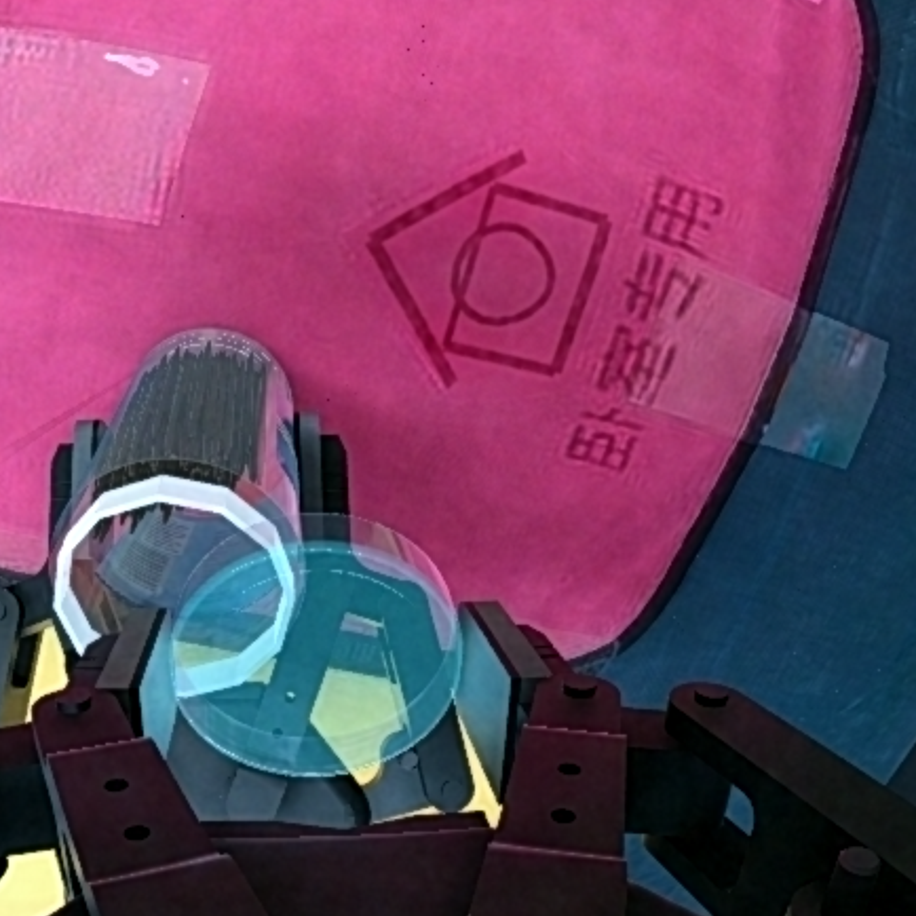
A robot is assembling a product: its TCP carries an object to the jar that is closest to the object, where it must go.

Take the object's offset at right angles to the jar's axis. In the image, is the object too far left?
No
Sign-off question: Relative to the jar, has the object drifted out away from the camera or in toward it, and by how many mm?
Out away from the camera, 1.4 mm
